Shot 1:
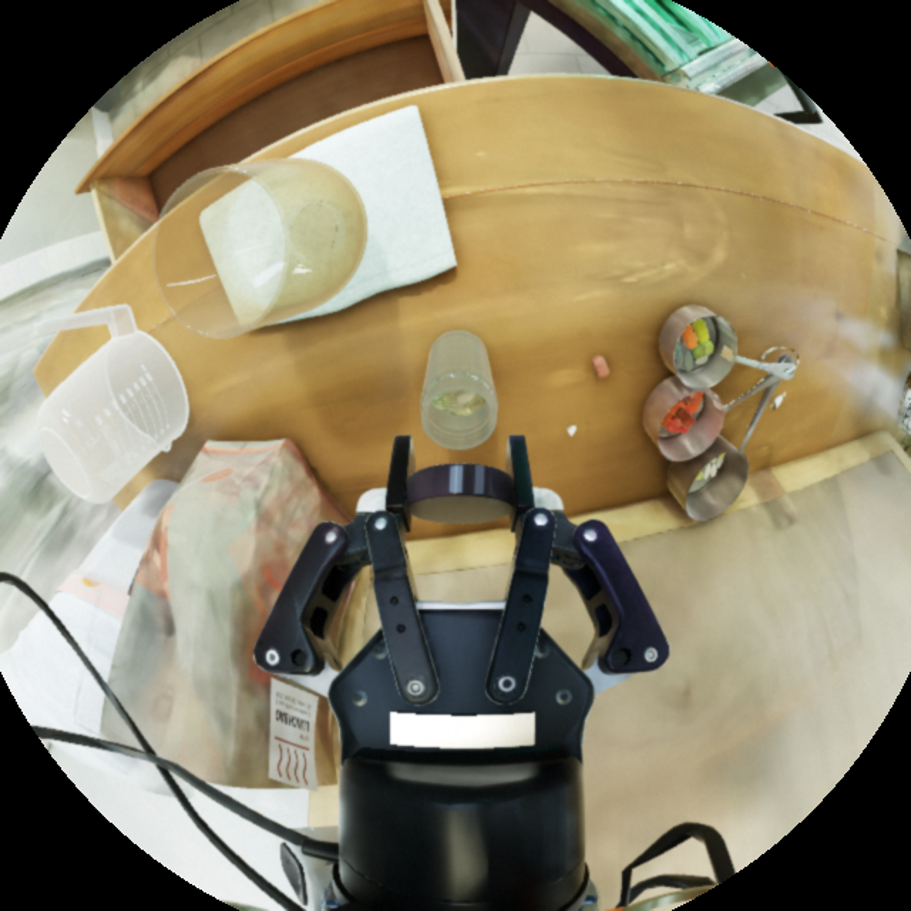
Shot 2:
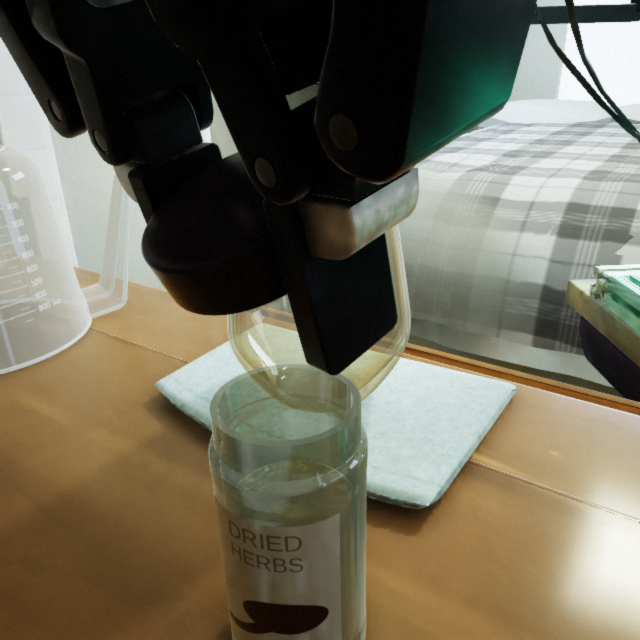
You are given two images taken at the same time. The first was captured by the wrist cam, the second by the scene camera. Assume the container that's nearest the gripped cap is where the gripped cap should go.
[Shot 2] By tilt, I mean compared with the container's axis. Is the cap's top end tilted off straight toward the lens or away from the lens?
Toward the lens, 17 degrees.
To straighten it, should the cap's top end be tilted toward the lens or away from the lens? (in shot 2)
Away from the lens, 17 degrees.
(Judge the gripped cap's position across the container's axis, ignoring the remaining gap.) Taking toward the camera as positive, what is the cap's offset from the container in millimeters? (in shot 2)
3 mm
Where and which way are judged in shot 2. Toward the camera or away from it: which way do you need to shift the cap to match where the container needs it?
Away
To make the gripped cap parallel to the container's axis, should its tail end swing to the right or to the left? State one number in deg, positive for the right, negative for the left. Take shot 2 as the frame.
22
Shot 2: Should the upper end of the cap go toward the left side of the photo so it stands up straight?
No
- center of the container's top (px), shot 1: (459, 419)
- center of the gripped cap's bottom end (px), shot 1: (460, 484)
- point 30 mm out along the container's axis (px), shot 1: (459, 456)
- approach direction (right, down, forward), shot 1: [0.00, -0.61, 0.79]
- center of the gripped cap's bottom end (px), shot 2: (259, 242)
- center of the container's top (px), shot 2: (285, 400)
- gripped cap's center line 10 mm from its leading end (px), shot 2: (238, 206)
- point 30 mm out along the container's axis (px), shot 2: (279, 290)
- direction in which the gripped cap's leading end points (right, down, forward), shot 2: [0.36, 0.68, 0.64]
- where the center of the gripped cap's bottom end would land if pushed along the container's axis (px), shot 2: (271, 408)
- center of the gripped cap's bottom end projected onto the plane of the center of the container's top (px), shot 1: (459, 427)
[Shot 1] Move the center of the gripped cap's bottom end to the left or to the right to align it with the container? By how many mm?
0 mm
